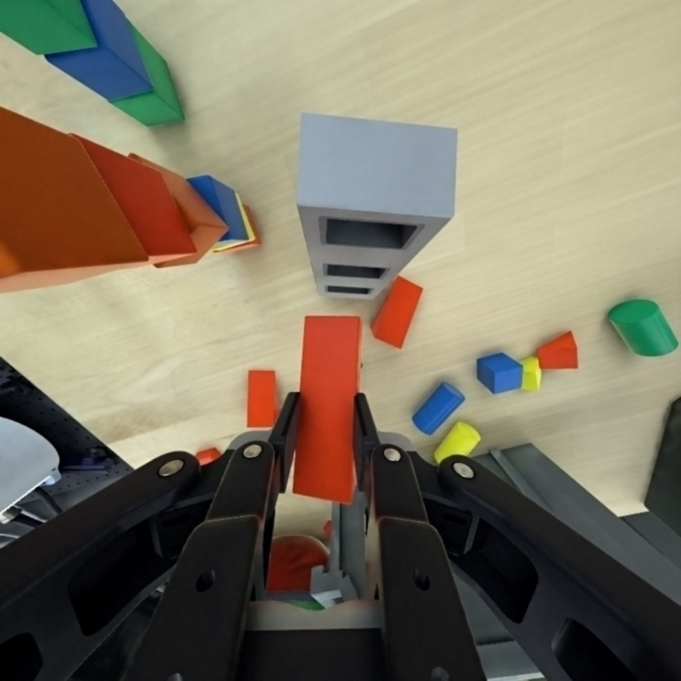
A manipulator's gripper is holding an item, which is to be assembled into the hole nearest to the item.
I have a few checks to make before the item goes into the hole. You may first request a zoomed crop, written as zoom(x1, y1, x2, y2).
zoom(190, 170, 500, 480)
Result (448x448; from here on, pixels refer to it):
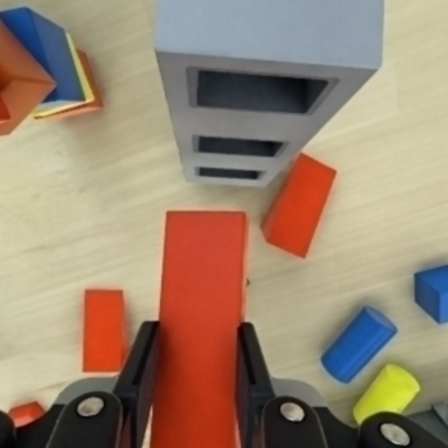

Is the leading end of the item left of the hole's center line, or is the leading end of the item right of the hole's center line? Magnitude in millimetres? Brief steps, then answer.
Leading end at (209, 214), hole at (238, 147)
Gap along the axis ≈ 27.2 mm
Pushed straight in, it lands at (212, 143)
Its miss has a component of 26.1 px left
Scale that way ≈ 2.59 px/mm
Offset = 26.1 / 2.59 = 10.1 mm
Answer: 10.1 mm left

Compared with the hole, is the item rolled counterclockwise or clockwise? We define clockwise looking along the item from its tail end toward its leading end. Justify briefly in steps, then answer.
Across its leading end, its midline runs from (172, 214) to (247, 215)
Matched to the hole, that would run from (170, 212) to (247, 217)
So it's rolled about 15° counterclockwise
Answer: counterclockwise

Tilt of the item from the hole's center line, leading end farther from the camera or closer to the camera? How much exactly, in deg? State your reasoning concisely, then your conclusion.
If it were straight, the item would be seen about 83° from end-on
It's seen about 78° from end-on
Its tail end leans 83 - 78 = 5° closer to the camera, so its leading end points farther from the camera
Answer: 5° farther

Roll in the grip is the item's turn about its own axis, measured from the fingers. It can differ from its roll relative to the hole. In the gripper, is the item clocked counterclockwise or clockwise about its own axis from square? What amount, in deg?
15° counterclockwise

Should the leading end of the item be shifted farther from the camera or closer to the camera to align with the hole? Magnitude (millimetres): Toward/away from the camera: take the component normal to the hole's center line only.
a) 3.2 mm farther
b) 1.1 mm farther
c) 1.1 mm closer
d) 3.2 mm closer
a

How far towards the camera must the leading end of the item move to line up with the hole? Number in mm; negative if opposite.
-3.2
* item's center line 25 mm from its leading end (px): (205, 281)
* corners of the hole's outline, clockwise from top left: (197, 136), (284, 142), (273, 156), (198, 152)
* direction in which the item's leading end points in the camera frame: [0.05, -0.99, 0.10]
